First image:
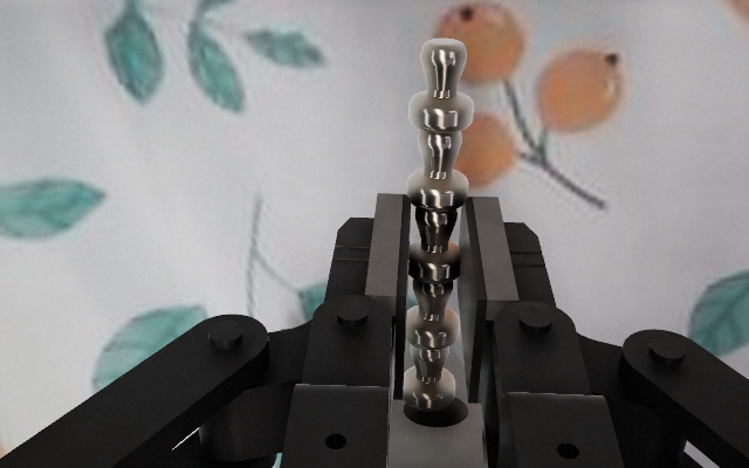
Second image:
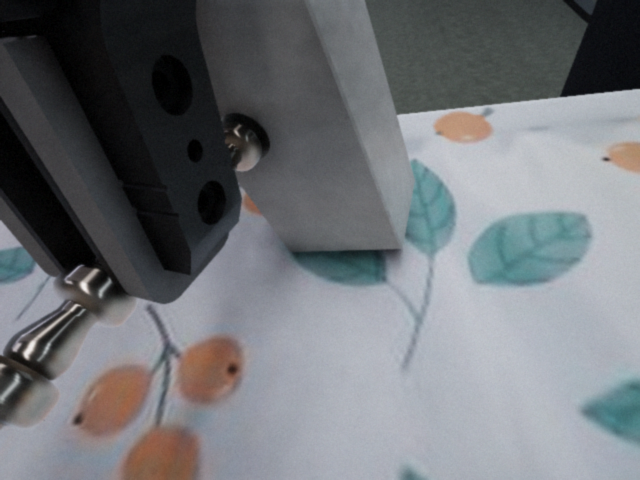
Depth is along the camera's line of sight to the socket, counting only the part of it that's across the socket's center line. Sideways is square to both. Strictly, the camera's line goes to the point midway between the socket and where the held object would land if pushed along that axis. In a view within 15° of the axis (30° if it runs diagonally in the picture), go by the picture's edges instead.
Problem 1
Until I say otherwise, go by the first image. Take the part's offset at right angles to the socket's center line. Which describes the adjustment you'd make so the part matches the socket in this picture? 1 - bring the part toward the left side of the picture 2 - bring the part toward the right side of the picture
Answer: 2
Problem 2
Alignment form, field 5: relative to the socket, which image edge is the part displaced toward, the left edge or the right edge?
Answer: Left edge
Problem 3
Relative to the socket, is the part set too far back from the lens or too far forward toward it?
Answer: Too far forward toward the lens, 1.6 mm.
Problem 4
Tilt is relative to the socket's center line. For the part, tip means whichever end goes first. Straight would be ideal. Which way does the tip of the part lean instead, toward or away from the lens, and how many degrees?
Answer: Away from the lens, 7°
